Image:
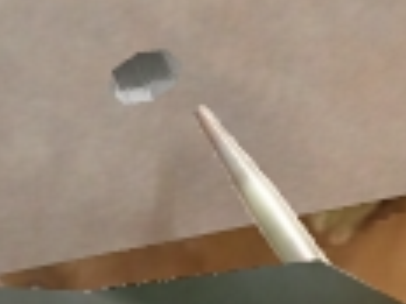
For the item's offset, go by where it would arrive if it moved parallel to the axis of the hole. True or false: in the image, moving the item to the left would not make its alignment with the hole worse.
True

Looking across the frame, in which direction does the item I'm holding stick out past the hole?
To the right.

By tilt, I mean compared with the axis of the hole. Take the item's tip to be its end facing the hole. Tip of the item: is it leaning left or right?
Left.

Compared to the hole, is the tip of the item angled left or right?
Left.

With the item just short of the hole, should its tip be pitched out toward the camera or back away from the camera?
Back away from the camera

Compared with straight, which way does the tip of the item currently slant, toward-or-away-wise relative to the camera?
Toward the camera

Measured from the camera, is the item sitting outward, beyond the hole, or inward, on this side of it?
Outward
